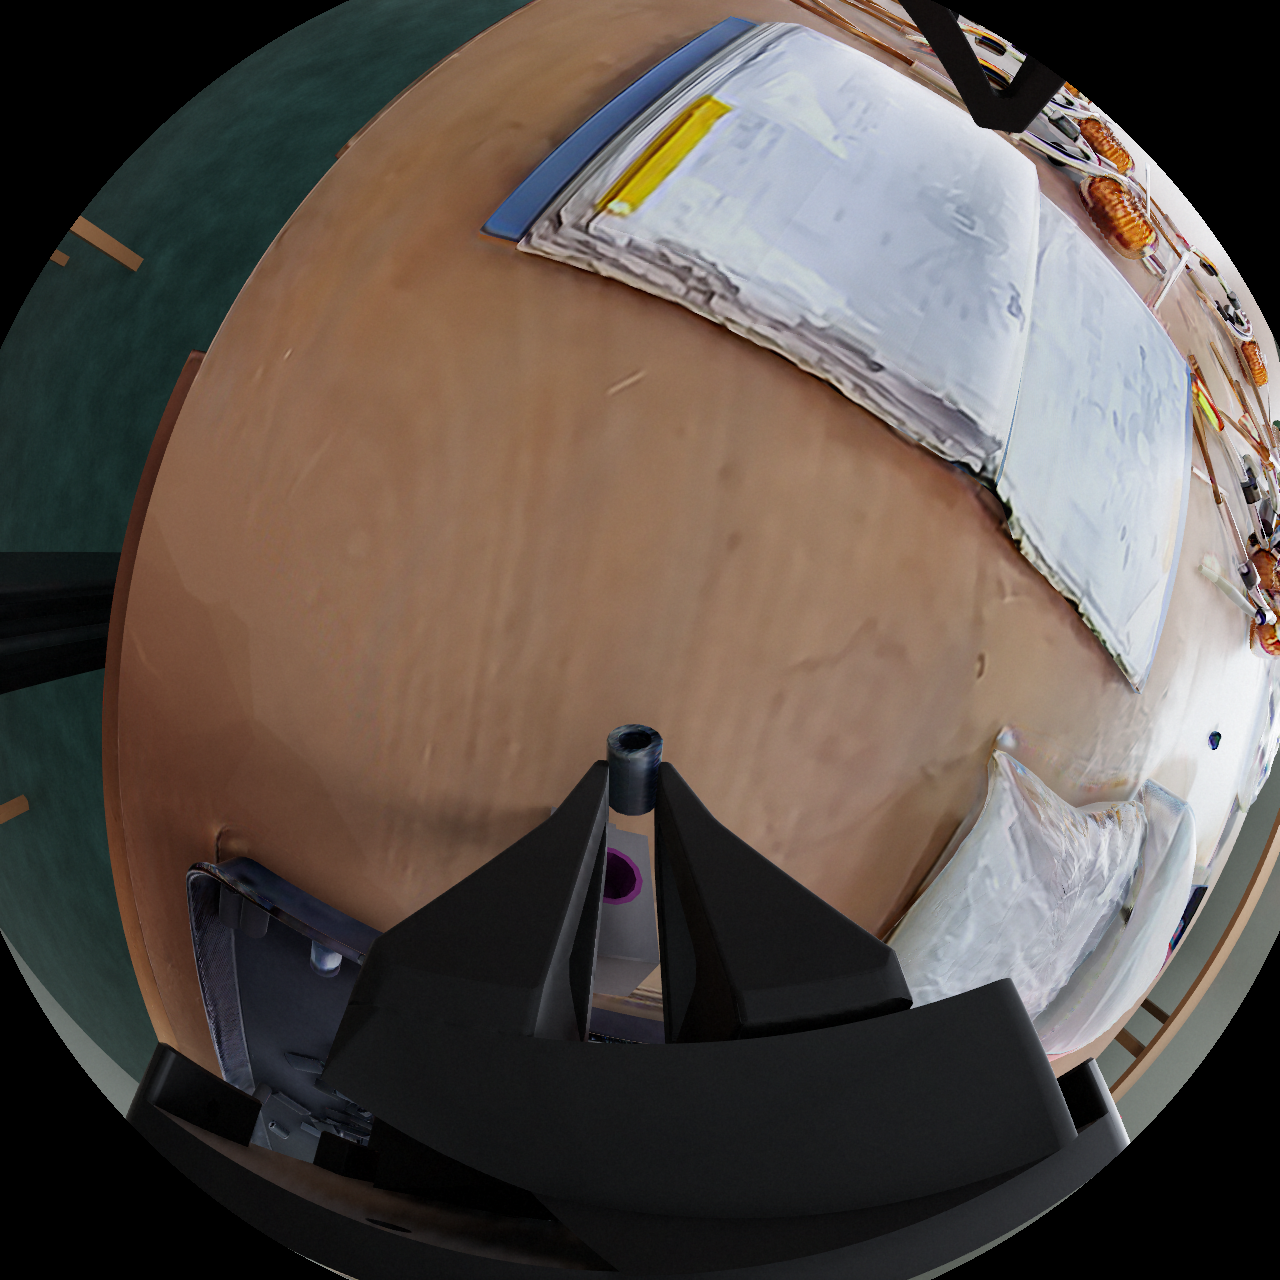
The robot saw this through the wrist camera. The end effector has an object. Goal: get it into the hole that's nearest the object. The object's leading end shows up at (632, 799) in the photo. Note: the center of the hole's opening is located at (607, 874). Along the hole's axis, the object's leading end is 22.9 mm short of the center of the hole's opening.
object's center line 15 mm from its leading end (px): (634, 751)
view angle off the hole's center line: 42 degrees
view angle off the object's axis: 47 degrees
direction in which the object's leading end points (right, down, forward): [-0.04, 0.91, 0.41]
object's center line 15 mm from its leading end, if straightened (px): (655, 754)
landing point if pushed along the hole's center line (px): (602, 855)

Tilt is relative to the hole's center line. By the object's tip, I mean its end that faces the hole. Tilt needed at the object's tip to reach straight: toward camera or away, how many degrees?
Toward, 7°

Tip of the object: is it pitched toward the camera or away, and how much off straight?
Away, 7°

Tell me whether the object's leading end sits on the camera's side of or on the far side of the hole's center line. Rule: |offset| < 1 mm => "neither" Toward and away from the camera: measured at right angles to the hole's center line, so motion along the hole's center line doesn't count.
far side

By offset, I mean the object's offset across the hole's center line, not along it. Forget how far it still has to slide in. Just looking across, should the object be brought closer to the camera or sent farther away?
closer

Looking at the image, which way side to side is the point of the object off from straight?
Right

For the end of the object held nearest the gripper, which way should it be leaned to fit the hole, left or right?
right
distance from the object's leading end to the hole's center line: 6.6 mm
